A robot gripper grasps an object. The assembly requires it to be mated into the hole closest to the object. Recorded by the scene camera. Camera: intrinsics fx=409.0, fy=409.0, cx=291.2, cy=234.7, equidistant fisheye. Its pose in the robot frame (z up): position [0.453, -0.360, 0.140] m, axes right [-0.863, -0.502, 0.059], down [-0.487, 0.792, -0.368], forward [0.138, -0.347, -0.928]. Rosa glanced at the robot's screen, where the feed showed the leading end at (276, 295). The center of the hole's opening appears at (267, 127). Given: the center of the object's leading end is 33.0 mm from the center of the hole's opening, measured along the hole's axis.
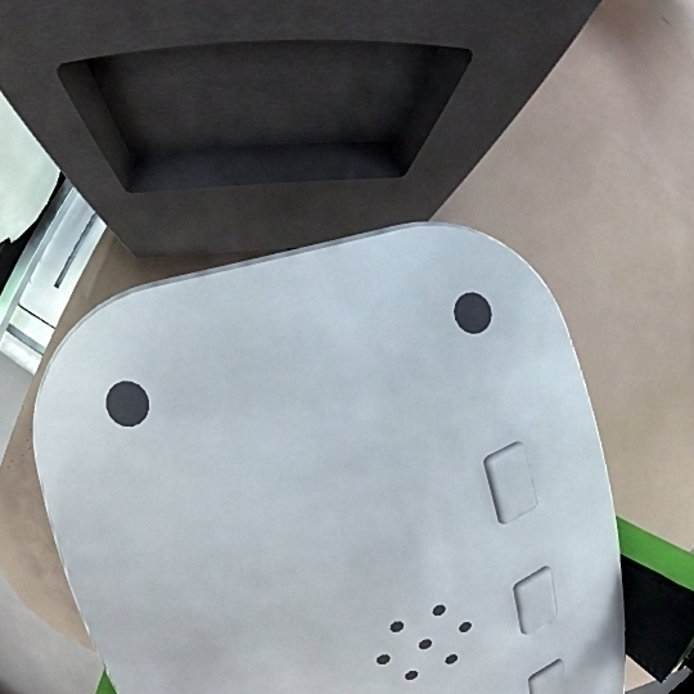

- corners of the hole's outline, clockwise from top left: (52, 65), (477, 49), (403, 177), (127, 193)
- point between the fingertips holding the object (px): (363, 607)
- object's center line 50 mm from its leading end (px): (352, 563)
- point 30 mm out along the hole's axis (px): (279, 272)
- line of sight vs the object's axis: 75.1°
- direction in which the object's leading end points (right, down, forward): [-0.26, -0.89, 0.38]
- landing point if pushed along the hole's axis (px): (264, 139)
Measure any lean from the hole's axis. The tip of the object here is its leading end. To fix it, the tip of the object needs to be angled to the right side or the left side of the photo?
It needs to be angled to the right side.
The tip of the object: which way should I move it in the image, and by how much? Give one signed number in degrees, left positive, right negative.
-9.6°
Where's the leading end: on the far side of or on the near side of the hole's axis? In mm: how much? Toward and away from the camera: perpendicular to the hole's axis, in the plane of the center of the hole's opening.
far side, 4.0 mm
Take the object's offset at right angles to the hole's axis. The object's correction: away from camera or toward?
Toward the camera.
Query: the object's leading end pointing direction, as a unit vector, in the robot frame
[0.71, -0.71, -0.04]
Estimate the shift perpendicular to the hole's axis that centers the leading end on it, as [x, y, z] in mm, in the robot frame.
[-0.5, -0.4, 4.1]
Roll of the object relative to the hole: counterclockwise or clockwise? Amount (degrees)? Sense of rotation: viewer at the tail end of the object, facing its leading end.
counterclockwise, 0.9°
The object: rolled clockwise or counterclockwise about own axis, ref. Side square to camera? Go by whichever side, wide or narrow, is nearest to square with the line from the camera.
clockwise
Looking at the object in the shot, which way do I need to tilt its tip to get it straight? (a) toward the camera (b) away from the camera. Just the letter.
a
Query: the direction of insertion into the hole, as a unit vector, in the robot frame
[0.58, -0.81, 0.00]
